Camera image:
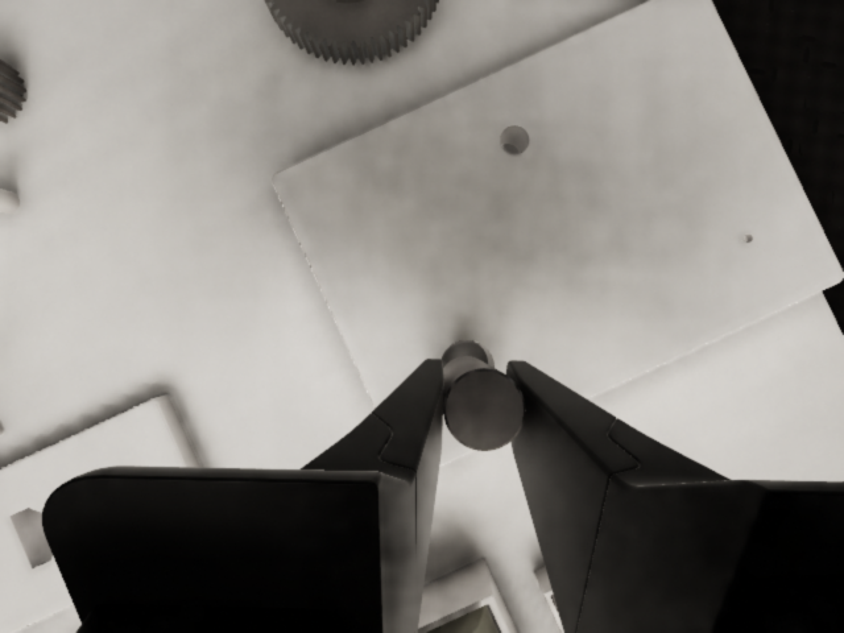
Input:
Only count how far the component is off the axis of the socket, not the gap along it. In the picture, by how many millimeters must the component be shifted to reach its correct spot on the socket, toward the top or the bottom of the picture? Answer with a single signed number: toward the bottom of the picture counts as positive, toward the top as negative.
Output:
-4.3 mm

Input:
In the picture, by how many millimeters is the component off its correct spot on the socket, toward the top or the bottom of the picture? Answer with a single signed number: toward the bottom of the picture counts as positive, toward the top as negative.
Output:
+4.3 mm

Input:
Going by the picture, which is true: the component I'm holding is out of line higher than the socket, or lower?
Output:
lower

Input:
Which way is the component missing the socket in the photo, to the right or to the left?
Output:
It's missing it to the left.

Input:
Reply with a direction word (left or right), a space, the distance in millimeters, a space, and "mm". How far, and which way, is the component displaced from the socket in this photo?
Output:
left 0.6 mm
